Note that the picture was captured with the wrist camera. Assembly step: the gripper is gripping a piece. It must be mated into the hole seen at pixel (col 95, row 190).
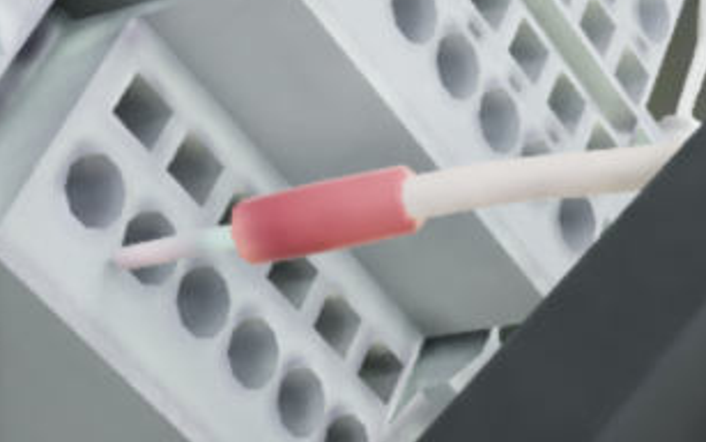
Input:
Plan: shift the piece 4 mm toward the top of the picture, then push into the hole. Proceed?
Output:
Not yet. Tilt the piece's tail end 11° toward the viewer, pivoting on its leading end. Then make that move, and guide it straight in.
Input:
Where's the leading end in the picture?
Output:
(120, 259)
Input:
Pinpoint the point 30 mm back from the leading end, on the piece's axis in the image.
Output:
(609, 161)
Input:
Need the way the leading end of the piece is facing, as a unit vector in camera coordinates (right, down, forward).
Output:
[-0.96, 0.19, 0.21]
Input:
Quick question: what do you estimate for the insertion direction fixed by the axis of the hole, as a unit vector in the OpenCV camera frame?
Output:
[-0.90, 0.18, 0.40]
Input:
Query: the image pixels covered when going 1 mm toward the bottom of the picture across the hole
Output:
17.5
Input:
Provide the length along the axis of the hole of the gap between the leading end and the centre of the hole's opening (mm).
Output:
1 mm
